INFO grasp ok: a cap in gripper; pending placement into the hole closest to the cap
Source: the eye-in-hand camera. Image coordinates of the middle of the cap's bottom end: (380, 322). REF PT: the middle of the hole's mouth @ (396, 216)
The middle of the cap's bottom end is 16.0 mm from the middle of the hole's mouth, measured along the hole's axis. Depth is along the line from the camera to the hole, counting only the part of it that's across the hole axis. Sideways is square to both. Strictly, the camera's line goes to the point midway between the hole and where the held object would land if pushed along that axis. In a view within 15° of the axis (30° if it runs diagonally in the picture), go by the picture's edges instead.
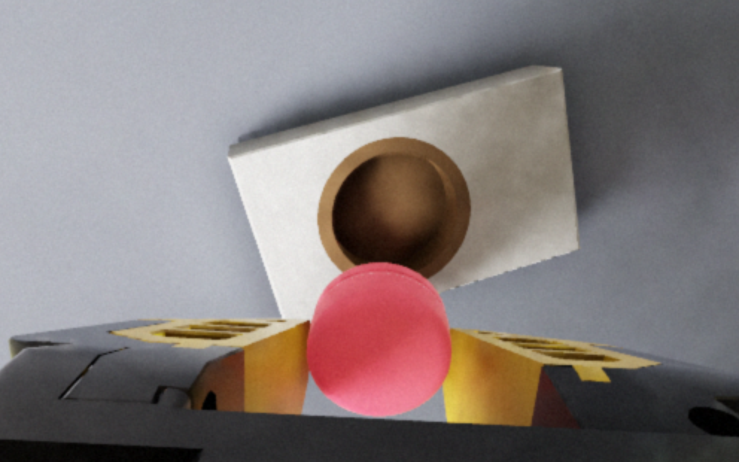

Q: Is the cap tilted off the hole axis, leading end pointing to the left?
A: no

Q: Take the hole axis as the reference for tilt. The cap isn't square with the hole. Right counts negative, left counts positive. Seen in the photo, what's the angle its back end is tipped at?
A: 12°

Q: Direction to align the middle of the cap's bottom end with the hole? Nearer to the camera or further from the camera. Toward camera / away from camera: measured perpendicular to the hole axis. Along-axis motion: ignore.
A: nearer

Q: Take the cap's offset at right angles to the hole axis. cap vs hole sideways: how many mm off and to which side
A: 17 mm, left

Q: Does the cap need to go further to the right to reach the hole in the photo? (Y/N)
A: Y

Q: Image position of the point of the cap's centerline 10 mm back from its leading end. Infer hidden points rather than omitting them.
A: (379, 344)

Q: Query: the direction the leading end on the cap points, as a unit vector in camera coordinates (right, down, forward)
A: [-0.02, -0.40, 0.92]

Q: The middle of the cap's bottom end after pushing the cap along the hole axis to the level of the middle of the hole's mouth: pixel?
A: (367, 295)
